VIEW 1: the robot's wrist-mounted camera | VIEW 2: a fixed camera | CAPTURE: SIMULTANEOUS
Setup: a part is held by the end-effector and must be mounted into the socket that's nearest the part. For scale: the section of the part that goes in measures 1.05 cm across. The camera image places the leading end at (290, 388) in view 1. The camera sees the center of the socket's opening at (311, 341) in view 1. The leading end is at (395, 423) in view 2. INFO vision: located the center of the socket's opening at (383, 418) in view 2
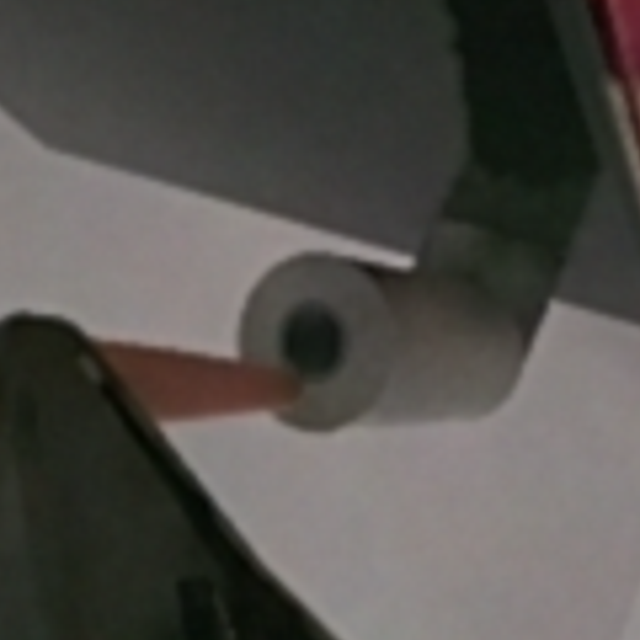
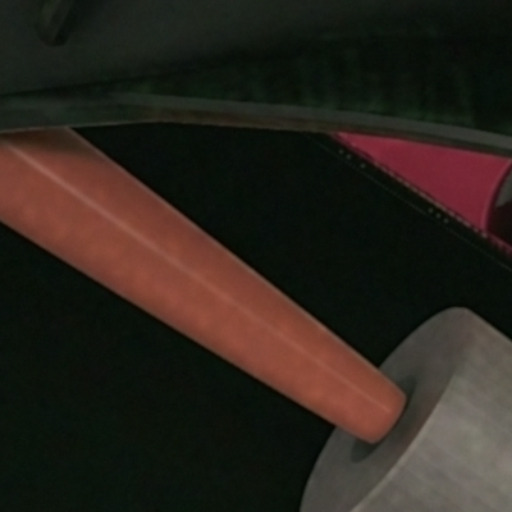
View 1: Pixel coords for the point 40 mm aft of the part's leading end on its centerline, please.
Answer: (135, 385)
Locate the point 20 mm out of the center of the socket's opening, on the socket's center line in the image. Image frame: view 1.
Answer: (244, 337)
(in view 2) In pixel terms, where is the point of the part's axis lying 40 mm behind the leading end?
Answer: (72, 198)
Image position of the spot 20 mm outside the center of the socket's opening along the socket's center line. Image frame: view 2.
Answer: (231, 310)
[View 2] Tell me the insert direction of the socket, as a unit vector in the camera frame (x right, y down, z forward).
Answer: [0.75, 0.55, 0.37]
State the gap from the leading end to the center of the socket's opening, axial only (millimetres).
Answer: 1 mm
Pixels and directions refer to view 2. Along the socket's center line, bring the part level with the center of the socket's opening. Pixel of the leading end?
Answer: (402, 429)
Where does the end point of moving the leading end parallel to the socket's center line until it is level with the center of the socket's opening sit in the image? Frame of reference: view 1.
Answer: (293, 388)
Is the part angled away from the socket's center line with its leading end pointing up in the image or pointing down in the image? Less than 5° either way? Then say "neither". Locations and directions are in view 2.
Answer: neither
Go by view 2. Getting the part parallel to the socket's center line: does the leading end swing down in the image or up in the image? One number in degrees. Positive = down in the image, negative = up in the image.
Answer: 1
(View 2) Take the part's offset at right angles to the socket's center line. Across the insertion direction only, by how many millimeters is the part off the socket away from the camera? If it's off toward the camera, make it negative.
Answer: -8 mm
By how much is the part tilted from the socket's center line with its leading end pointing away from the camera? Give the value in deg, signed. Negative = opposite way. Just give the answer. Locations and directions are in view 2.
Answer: -1
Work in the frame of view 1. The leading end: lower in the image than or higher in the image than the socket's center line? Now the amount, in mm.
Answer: lower, 8 mm
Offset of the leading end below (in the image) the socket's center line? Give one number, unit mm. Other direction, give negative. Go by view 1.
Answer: 8
